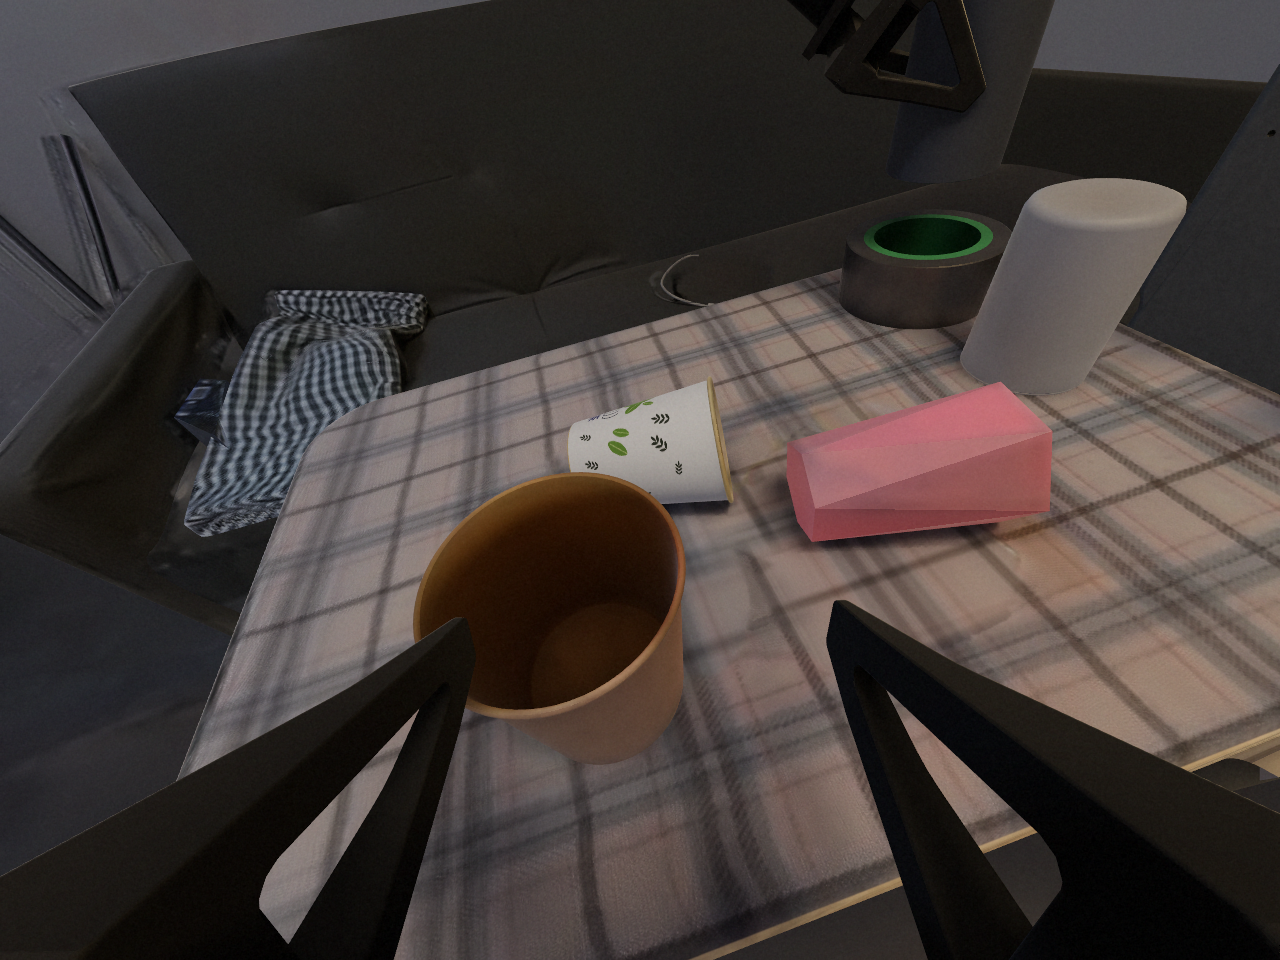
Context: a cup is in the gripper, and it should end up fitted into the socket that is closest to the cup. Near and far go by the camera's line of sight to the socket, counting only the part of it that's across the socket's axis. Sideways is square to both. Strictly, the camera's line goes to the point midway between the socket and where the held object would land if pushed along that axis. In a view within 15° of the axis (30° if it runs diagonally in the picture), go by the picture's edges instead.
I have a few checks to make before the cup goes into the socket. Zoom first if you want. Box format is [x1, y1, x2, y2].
[750, 0, 1170, 420]
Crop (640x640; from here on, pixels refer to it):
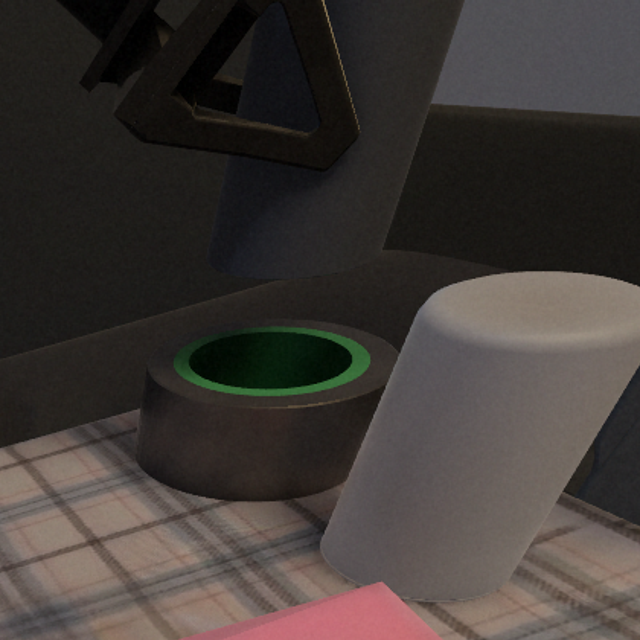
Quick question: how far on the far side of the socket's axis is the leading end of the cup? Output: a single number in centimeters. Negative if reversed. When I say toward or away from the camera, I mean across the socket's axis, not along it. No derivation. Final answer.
-0.24
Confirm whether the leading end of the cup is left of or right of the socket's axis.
Left
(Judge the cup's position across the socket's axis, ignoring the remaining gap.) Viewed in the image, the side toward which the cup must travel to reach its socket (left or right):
Right
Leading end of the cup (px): (290, 252)
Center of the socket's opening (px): (267, 358)
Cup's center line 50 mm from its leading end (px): (327, 116)
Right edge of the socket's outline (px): (352, 360)
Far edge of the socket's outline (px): (274, 331)
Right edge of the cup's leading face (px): (382, 249)
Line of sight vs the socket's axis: 69°
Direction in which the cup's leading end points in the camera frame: [0.16, 0.67, 0.73]
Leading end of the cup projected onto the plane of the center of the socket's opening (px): (261, 360)
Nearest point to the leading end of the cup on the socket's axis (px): (297, 251)
